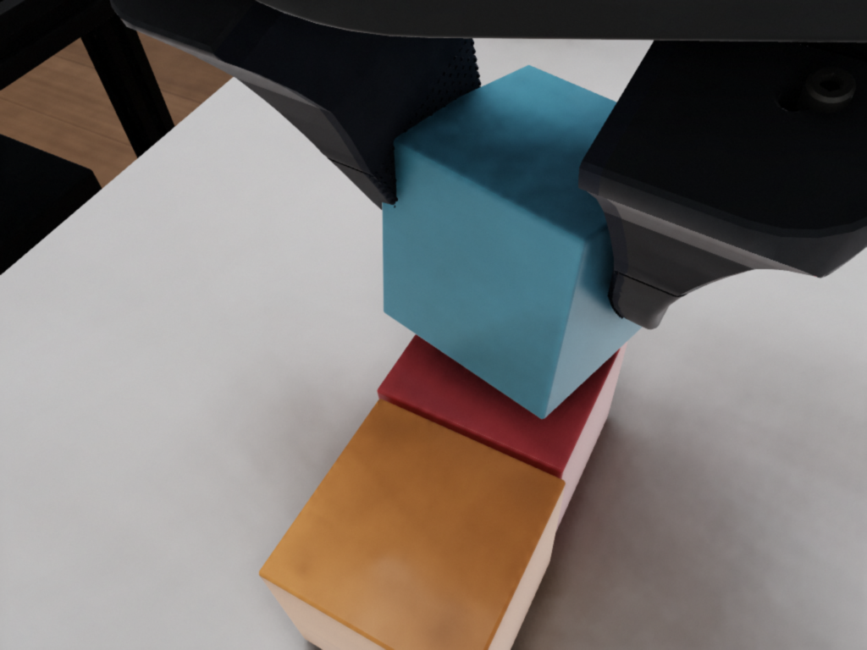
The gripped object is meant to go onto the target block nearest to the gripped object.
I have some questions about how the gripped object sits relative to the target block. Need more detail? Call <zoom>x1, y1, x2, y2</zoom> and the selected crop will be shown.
<zoom>220, 0, 760, 540</zoom>
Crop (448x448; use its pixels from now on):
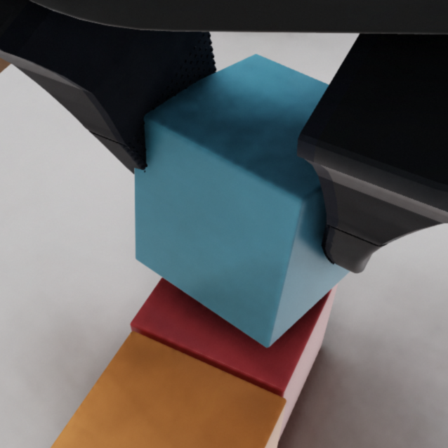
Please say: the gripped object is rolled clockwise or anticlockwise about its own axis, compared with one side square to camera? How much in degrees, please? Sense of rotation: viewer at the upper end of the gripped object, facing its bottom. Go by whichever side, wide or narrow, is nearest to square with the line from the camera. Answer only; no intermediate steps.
clockwise, 31 deg
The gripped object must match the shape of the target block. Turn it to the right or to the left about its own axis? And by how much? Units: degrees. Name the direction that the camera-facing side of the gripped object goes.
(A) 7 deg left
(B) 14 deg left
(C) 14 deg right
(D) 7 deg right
C
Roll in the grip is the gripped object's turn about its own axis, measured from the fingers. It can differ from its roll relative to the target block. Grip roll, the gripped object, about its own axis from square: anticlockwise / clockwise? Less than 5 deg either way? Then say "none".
clockwise
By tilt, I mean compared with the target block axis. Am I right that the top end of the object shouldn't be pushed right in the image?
Yes
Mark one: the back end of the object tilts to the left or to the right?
right
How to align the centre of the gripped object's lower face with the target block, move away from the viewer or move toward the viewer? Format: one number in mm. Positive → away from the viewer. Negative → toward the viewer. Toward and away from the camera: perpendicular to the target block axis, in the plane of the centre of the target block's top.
-6
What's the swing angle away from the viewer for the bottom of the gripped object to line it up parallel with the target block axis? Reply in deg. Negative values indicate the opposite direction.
+9
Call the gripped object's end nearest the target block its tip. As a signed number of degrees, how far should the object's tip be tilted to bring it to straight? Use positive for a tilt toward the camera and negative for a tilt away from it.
-9°
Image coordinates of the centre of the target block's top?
(239, 292)
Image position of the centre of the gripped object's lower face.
(250, 259)
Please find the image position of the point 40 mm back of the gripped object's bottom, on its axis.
(275, 113)
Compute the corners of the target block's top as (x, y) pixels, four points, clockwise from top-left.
(203, 213), (344, 262), (284, 392), (127, 324)
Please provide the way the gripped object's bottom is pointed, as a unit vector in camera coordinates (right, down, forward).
[-0.04, 0.72, 0.69]
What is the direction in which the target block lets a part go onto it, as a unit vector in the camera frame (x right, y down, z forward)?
[0.05, 0.62, 0.78]
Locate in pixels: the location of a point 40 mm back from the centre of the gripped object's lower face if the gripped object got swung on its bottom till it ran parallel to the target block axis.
(258, 129)
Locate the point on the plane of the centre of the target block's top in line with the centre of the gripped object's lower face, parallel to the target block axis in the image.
(249, 274)
